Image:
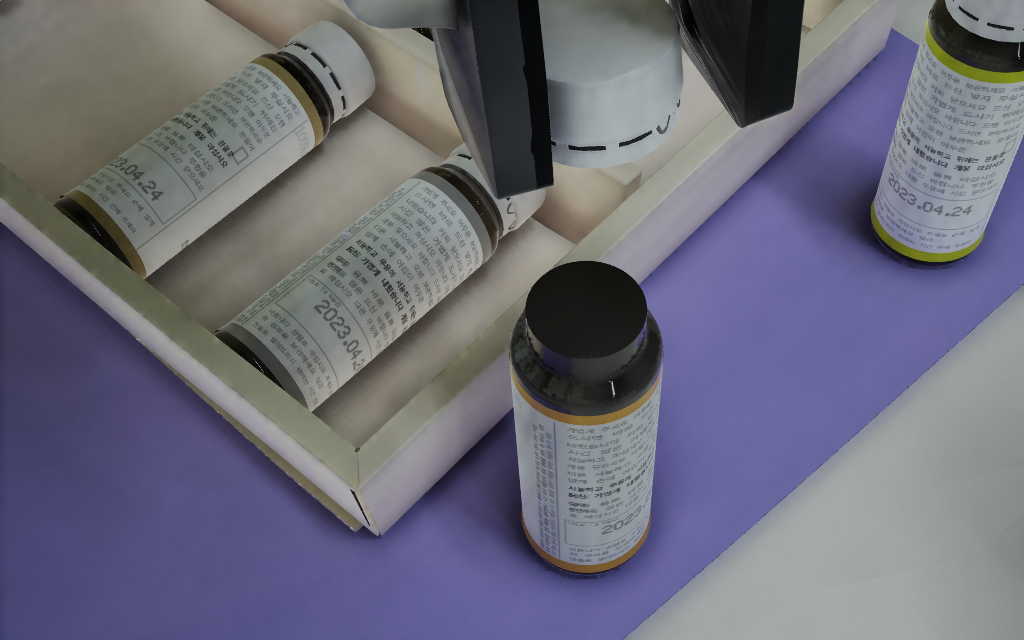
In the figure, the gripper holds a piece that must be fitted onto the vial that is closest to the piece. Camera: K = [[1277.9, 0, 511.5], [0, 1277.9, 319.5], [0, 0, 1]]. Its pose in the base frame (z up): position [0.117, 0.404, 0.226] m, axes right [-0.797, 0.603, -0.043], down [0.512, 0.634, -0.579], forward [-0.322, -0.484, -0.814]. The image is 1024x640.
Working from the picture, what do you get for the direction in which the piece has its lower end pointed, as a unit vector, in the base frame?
[0.01, 0.13, -0.99]
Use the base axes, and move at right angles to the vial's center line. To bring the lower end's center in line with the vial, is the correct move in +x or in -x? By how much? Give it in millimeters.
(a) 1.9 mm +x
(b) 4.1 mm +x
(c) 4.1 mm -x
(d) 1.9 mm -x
b
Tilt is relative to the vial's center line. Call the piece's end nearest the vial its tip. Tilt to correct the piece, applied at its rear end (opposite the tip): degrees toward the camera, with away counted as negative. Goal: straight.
6°
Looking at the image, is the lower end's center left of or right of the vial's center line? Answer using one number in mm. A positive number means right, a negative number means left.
1.3
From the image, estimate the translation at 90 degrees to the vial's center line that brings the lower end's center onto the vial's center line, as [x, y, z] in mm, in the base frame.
[4.1, 2.9, 0.0]
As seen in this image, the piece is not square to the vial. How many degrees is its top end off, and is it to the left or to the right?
4 degrees, to the left
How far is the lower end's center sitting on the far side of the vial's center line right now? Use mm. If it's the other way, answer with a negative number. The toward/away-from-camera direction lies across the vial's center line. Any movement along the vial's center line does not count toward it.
4.9
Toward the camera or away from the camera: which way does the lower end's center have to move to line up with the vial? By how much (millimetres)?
toward, 4.9 mm
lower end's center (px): (597, 115)
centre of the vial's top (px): (586, 308)
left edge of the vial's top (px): (524, 307)
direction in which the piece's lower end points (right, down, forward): [0.11, 0.66, 0.74]
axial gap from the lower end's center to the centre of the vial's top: 35.7 mm
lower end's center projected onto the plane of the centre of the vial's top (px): (595, 282)
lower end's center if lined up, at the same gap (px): (587, 143)
